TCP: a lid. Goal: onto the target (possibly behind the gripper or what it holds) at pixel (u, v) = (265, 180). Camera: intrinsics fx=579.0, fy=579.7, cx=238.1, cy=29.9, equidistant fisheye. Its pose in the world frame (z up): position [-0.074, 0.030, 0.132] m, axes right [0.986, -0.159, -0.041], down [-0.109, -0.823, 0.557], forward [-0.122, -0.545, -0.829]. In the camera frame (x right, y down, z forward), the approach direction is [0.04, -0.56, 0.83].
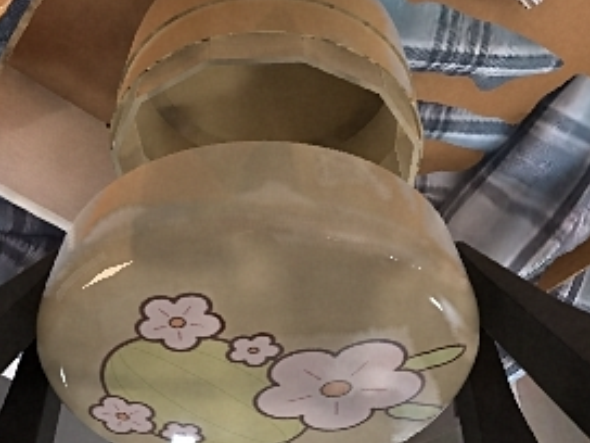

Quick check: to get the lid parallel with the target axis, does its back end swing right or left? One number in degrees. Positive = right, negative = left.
-1
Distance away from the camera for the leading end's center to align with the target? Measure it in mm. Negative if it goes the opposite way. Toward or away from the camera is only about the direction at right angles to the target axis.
-1
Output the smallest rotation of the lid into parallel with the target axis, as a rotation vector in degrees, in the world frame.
[13, -3, 0]
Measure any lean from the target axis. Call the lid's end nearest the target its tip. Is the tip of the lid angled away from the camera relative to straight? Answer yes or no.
yes
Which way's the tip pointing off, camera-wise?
Away from the camera.
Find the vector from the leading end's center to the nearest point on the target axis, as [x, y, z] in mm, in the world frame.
[1.2, 0.6, 0.0]
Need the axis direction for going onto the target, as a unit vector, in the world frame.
[0.00, 0.00, -1.00]
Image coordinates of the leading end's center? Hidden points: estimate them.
(257, 311)
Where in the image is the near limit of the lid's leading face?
(258, 140)
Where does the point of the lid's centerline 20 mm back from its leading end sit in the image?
(258, 399)
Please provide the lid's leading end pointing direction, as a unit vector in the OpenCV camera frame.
[0.02, -0.35, 0.94]
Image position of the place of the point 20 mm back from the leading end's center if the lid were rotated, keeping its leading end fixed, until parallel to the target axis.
(255, 411)
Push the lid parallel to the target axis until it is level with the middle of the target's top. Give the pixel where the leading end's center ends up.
(260, 182)
